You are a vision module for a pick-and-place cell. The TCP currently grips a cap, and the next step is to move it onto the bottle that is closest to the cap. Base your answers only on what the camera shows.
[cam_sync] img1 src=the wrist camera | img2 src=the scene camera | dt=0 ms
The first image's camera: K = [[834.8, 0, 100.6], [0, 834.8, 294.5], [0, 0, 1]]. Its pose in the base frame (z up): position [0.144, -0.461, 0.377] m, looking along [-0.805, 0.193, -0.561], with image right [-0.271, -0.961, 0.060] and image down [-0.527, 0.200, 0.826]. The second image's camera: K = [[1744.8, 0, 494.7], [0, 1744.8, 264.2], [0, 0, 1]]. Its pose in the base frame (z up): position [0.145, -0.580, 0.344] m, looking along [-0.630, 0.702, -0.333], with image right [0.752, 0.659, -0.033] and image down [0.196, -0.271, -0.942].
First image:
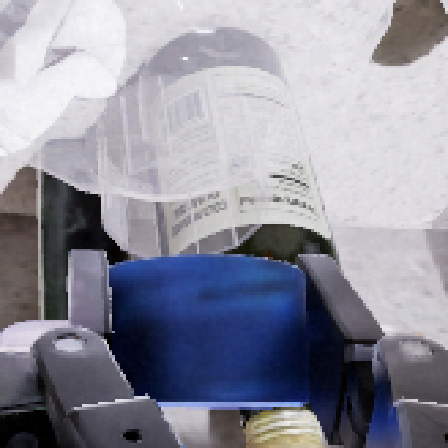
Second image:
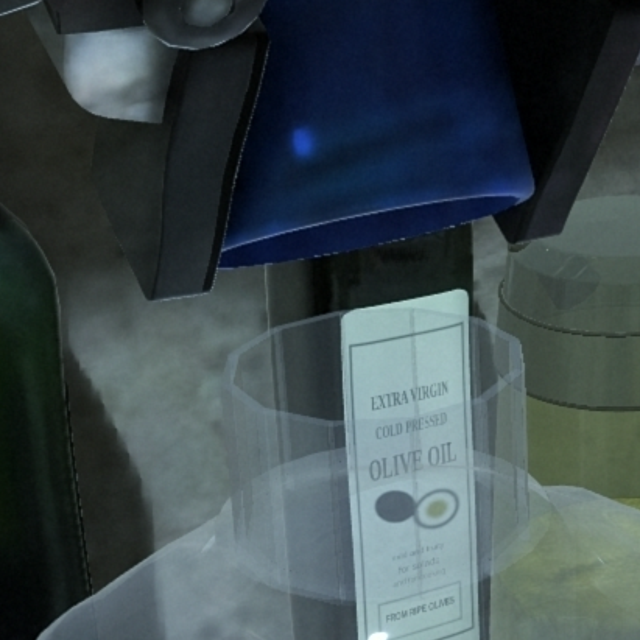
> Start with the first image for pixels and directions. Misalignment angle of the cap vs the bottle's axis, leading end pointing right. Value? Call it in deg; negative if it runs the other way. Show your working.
Leading end at (198, 274)
20 mm back along its center line: (199, 373)
If it were straight, that would be at (211, 360)
The difference has a component of 14.1 px left
At about 5.2 px/mm, that's 14.1 / 5.2 = 2.7 mm
Its rear end leans asin(2.7 / 20) = 8° that way, so its leading end points right
Answer: 8
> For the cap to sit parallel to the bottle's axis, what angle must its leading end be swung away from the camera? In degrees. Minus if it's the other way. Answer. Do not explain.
24
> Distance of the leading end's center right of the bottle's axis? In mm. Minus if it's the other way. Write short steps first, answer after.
Leading end at (198, 274), bottle at (186, 211)
Gap along the axis ≈ 16.1 mm
Pushed straight on, it lands at (188, 213)
Its miss has a component of 1.8 px right
Scale that way ≈ 4.74 px/mm
Offset = 1.8 / 4.74 = 0.4 mm
Answer: 0.4
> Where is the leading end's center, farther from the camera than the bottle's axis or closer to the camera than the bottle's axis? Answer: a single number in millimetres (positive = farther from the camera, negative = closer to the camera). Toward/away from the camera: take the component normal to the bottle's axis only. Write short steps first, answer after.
The first image: leading end at (198, 274), bottle at (186, 211)
The second image: leading end at (360, 233), bottle at (373, 362)
Let g be the gap along the axis, d the offset away from the first image's camera, and s the offset to the right in the first image
s ≈ 0.4 mm
In the first image it looks 12.9 mm out along the axis: 0.78 g + 0.63 d = 12.9
In the second image it looks -0.7 mm across the axis (right is positive): -0.62 d - 0.78 s = -0.7
Solving: g = 16.0 mm, d = 0.6 mm
Answer: 0.6
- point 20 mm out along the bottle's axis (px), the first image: (198, 289)
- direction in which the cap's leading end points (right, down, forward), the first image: [0.01, -0.99, 0.16]
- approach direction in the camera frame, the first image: [-0.06, -0.83, 0.56]
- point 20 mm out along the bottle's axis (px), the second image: (364, 201)
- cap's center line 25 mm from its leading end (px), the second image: (316, 24)
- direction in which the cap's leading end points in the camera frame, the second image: [0.21, 0.98, -0.06]
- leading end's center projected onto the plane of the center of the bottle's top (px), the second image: (368, 361)
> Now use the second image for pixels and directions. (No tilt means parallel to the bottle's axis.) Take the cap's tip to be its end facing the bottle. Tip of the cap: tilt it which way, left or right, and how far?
8° to the left
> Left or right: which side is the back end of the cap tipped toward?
Left
